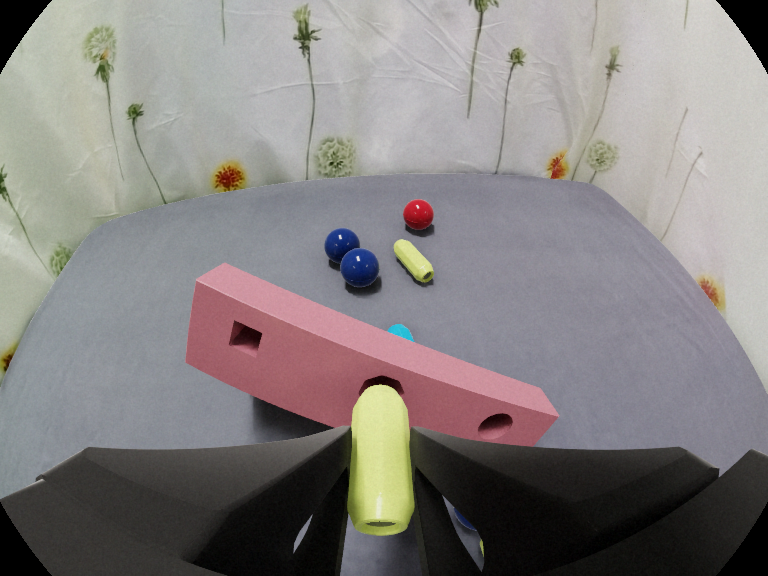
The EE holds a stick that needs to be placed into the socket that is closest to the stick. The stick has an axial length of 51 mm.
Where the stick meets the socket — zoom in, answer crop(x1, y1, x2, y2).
crop(240, 276, 540, 576)
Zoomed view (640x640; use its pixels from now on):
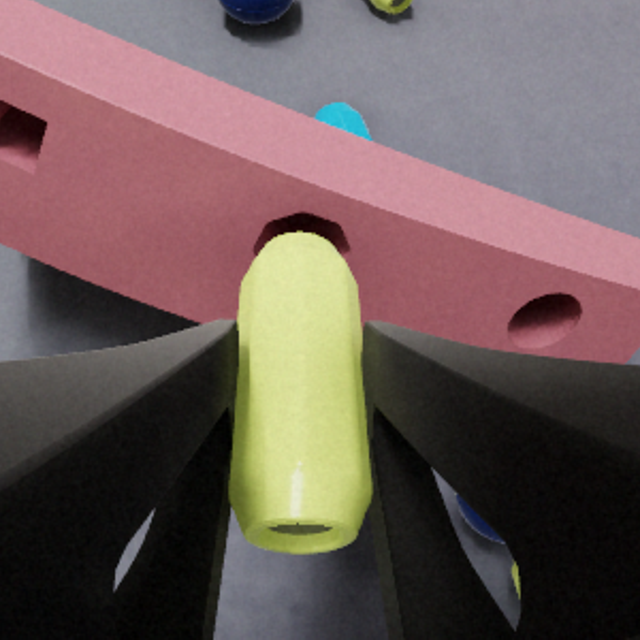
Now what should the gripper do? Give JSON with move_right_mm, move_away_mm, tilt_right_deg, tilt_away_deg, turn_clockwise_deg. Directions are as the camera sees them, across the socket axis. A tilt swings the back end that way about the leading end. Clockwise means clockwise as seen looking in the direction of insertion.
{"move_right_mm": 0.6, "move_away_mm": 11.0, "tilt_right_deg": 0, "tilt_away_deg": -5, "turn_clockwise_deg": 0}
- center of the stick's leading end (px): (299, 259)
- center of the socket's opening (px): (302, 251)
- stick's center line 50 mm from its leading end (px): (300, 528)
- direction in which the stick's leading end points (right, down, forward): [-0.01, -0.40, 0.91]
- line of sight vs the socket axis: 39°
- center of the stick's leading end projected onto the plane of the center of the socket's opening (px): (299, 208)
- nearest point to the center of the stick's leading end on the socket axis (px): (302, 304)
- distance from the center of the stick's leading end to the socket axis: 11.0 mm
